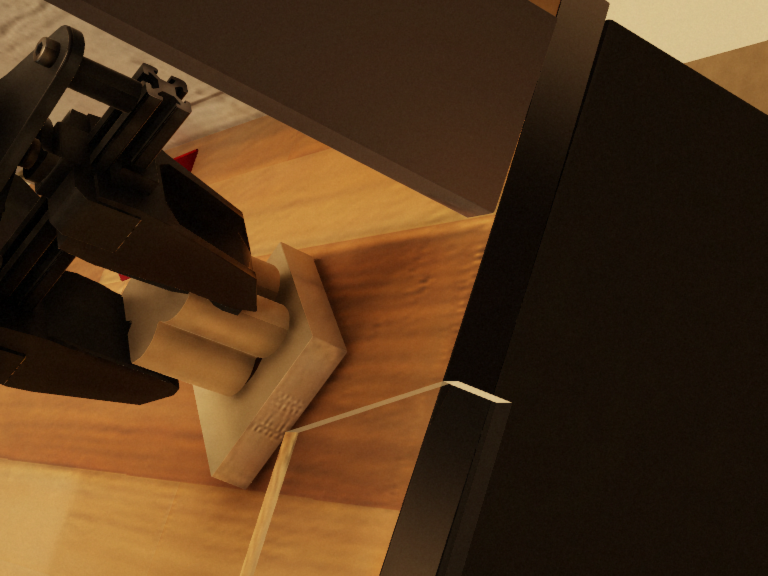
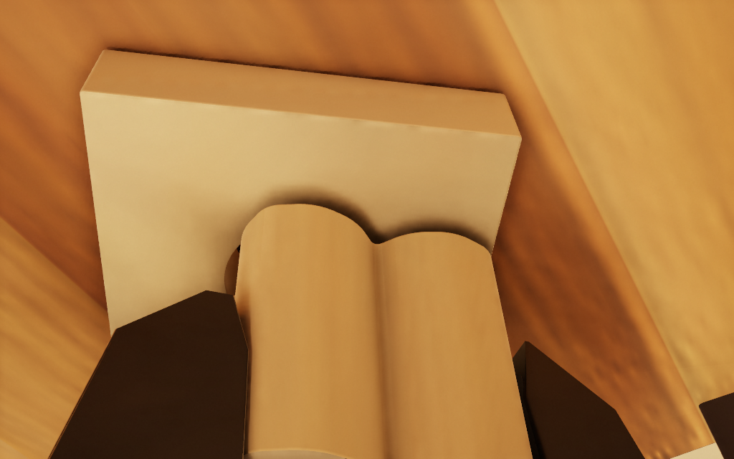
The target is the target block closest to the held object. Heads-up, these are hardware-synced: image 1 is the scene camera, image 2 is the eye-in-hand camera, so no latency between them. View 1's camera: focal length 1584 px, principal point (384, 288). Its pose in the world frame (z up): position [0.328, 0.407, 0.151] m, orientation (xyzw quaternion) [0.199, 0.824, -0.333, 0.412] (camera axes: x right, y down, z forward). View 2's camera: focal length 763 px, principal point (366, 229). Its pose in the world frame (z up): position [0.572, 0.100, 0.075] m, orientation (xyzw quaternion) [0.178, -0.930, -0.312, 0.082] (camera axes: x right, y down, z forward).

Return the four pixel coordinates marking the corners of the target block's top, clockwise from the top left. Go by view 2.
(77, 91), (531, 128), (450, 418), (117, 404)
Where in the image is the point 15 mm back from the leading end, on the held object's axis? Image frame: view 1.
(196, 310)
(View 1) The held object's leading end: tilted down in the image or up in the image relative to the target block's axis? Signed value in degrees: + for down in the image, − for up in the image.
-3
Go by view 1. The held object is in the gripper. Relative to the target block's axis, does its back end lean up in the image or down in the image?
down
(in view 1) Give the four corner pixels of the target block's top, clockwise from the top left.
(280, 236), (312, 335), (210, 481), (189, 373)
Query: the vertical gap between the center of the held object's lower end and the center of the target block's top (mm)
2.2
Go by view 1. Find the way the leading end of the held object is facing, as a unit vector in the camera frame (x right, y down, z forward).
[0.77, 0.32, 0.55]
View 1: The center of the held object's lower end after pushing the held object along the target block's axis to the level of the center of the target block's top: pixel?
(259, 334)
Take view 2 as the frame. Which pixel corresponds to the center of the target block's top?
(297, 284)
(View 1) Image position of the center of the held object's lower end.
(251, 330)
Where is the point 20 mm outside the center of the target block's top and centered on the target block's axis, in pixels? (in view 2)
(290, 429)
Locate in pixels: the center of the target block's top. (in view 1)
(246, 355)
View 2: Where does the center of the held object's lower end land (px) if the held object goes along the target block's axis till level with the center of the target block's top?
(350, 282)
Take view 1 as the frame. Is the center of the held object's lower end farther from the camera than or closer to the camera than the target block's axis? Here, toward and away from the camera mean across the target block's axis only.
closer
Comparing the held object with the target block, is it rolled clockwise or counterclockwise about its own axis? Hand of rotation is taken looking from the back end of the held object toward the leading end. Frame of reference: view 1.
clockwise
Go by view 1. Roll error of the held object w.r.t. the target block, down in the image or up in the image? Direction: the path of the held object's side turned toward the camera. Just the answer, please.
down
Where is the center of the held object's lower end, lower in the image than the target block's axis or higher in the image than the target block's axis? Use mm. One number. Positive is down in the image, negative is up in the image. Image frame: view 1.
-5.6
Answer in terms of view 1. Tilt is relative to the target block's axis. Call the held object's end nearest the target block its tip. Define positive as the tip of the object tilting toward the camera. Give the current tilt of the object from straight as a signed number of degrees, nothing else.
-7
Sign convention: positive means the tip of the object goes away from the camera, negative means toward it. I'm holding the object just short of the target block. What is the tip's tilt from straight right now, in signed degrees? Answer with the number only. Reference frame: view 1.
7
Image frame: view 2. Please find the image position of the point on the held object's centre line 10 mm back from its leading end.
(353, 371)
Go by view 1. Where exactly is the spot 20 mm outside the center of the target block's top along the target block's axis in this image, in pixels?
(171, 323)
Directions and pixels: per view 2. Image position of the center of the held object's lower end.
(350, 295)
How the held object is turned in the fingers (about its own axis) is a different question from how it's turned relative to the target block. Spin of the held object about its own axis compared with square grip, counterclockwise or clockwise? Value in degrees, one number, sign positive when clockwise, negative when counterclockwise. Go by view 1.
-1
